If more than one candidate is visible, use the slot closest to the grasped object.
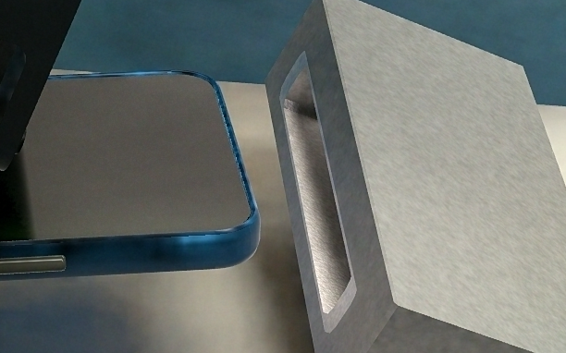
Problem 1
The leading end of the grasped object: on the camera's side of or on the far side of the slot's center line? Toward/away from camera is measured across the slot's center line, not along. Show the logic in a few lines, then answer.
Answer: Leading end at (240, 160), slot at (314, 184)
Gap along the axis ≈ 15.9 mm
Pushed straight in, it lands at (306, 184)
Its miss has a component of 7.4 px away from the camera
Scale that way ≈ 1.71 px/mm
Offset = 7.4 / 1.71 = 4.3 mm
So: Far side
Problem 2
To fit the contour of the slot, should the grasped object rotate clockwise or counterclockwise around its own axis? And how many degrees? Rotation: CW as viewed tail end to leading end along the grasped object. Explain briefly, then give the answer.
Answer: Across its leading end, its midline runs from (239, 179) to (240, 141)
Matched to the slot, that would run from (239, 177) to (241, 143)
So it's rolled about 9° counterclockwise
So: 9° clockwise
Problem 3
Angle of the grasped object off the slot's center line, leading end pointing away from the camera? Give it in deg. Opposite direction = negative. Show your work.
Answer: If it were straight, the grasped object would be seen about 70° from end-on
It's seen about 82° from end-on
Its tail end leans 82 - 70 = 12° away from the camera, so its leading end points towards the camera
So: -12
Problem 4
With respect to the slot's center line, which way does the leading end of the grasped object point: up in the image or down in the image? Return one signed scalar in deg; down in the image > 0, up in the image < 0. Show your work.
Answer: Leading end at (240, 160)
30 mm back along its center line: (97, 167)
If it were straight, that would be at (111, 113)
The difference has a component of 55.4 px down in the image
At about 4.82 px/mm, that's 55.4 / 4.82 = 11.5 mm
Its tail end leans asin(11.5 / 30) = 23° that way, so its leading end points up in the image
So: -23
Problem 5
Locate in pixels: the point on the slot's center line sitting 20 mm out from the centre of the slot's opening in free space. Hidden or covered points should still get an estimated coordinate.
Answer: (230, 153)
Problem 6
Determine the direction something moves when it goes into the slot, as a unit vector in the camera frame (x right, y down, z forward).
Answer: [0.87, 0.33, 0.37]
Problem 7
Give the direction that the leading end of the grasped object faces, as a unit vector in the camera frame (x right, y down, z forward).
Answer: [0.98, -0.05, 0.19]
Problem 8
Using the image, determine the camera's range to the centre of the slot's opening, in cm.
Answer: 47.7 cm
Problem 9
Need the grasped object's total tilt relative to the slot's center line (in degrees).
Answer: 25
